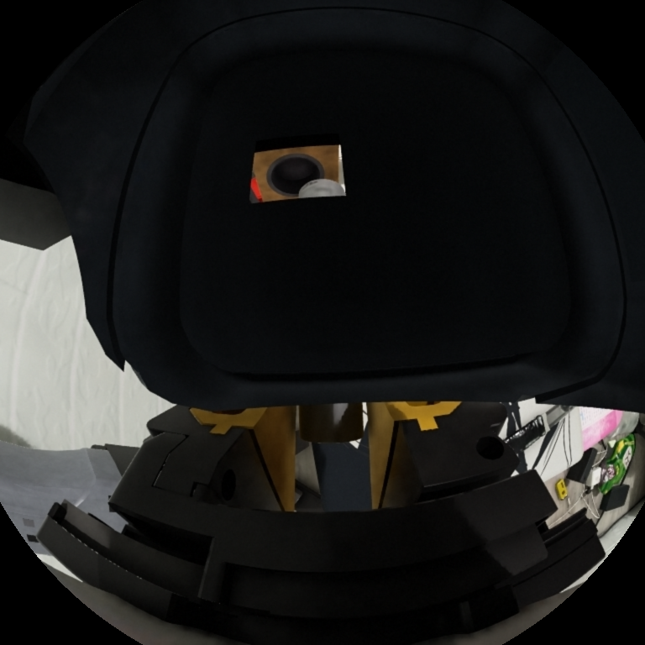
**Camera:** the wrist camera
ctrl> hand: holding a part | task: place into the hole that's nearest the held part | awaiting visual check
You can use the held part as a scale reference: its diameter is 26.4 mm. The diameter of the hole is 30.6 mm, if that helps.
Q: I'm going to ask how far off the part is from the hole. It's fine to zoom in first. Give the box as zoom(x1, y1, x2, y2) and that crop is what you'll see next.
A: zoom(210, 100, 380, 270)
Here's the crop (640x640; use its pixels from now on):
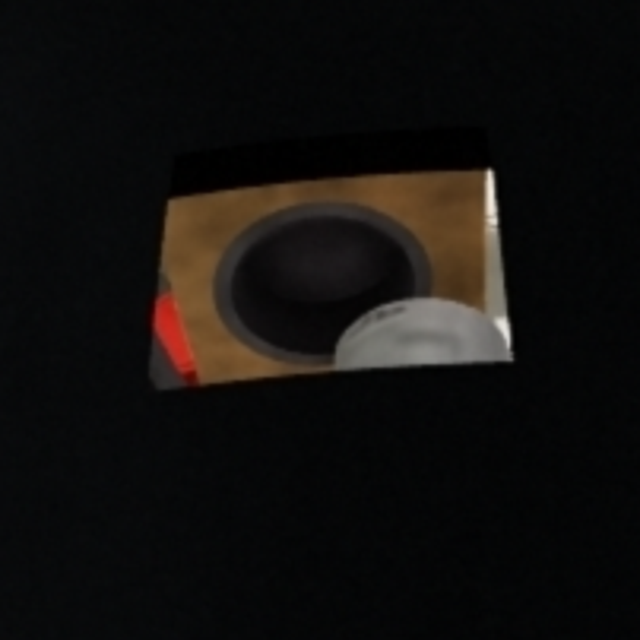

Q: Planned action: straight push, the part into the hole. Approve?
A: Not yet. Tilt the part's back end 4° right and 2° closer to the camera, pivoting on its leading end. Move the part 14 mm left. Then push it straight in.
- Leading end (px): (422, 360)
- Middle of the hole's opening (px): (322, 289)
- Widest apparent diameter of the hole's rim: 184 px
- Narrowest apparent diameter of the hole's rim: 138 px
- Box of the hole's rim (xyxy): [231, 216, 415, 354]
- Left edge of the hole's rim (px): (232, 302)
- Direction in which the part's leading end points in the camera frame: [-0.03, -0.96, 0.28]
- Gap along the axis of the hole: 22 mm
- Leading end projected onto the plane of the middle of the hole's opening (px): (409, 276)
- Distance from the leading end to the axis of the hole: 14 mm
